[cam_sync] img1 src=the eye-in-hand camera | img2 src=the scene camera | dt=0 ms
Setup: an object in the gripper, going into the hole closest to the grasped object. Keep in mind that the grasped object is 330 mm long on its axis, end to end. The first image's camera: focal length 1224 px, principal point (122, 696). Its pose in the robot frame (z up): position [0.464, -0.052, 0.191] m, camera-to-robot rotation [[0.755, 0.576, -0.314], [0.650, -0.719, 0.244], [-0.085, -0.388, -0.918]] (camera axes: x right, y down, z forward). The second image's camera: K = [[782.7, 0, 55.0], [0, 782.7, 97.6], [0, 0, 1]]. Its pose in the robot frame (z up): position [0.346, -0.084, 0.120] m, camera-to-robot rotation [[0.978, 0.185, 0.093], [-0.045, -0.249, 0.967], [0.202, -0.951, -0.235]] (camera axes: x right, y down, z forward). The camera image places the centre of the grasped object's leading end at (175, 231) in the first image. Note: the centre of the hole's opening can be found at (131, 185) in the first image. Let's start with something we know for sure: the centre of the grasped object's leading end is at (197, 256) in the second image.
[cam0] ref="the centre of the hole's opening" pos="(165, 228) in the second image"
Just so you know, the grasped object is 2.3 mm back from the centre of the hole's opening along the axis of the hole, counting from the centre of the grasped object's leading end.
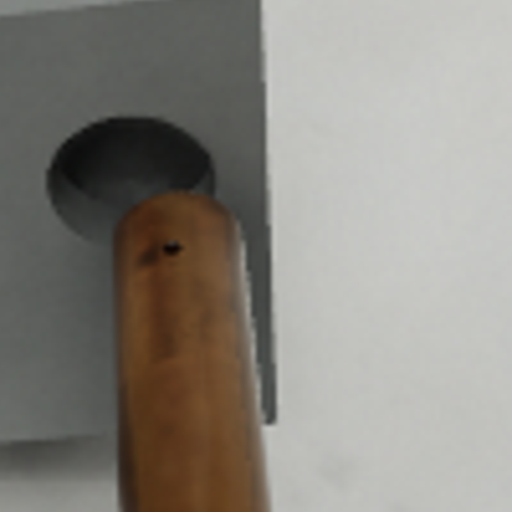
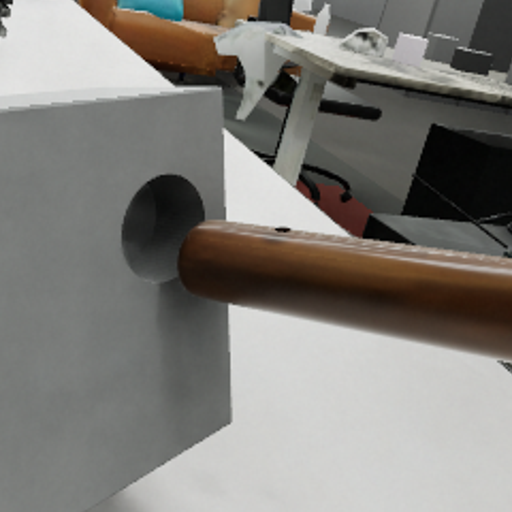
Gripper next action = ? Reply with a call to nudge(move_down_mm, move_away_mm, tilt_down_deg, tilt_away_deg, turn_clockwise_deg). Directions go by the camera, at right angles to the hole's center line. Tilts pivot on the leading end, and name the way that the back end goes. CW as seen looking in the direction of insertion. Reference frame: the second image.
nudge(-3.6, -6.5, 1, -3, 0)
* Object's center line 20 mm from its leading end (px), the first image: (181, 318)
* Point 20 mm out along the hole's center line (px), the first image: (123, 271)
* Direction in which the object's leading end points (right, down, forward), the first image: [-0.01, -0.76, 0.65]
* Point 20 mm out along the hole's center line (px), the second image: (275, 246)
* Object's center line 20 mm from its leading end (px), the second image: (313, 276)
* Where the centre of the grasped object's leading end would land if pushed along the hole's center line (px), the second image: (186, 254)
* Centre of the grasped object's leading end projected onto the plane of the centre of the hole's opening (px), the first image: (176, 221)
